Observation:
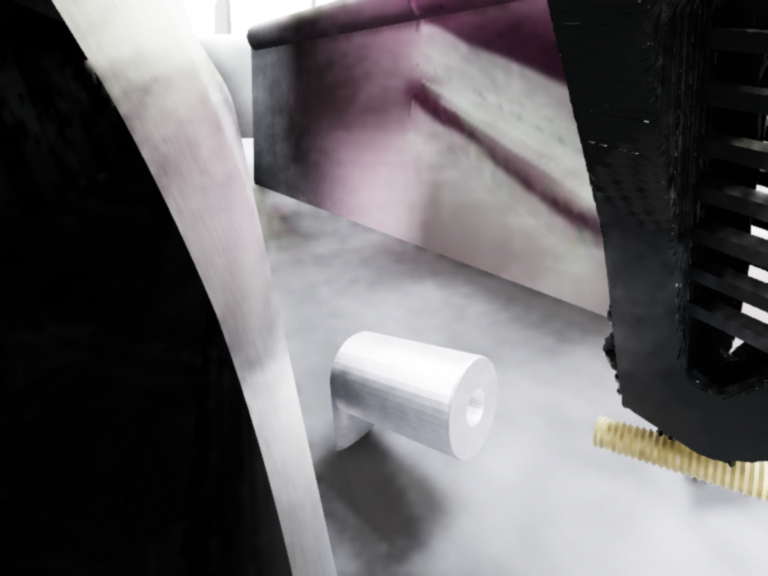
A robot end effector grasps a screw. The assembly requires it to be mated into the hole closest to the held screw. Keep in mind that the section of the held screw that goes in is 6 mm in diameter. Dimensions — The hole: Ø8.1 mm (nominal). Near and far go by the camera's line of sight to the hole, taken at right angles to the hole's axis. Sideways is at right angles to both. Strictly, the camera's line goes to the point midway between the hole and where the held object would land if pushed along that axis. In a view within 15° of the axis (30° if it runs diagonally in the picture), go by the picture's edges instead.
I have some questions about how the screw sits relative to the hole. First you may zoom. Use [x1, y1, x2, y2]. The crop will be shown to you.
[338, 146, 768, 576]
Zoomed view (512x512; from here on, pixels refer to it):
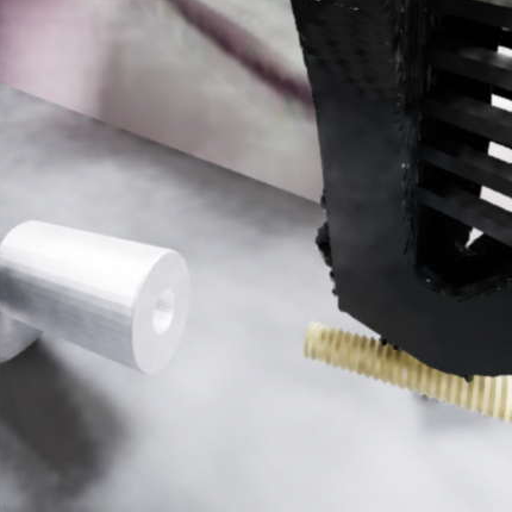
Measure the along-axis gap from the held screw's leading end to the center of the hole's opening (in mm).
22.4 mm
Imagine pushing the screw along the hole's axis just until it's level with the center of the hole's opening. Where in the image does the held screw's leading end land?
[176, 300]
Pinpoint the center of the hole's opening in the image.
[164, 311]
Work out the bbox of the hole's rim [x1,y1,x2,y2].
[153, 289, 174, 334]
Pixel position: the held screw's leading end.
[309, 339]
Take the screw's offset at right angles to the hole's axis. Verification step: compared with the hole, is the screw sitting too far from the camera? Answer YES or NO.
YES
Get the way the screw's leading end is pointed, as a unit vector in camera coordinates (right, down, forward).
[-0.74, -0.08, 0.67]
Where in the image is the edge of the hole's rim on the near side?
[154, 309]
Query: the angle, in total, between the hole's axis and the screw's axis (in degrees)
1°
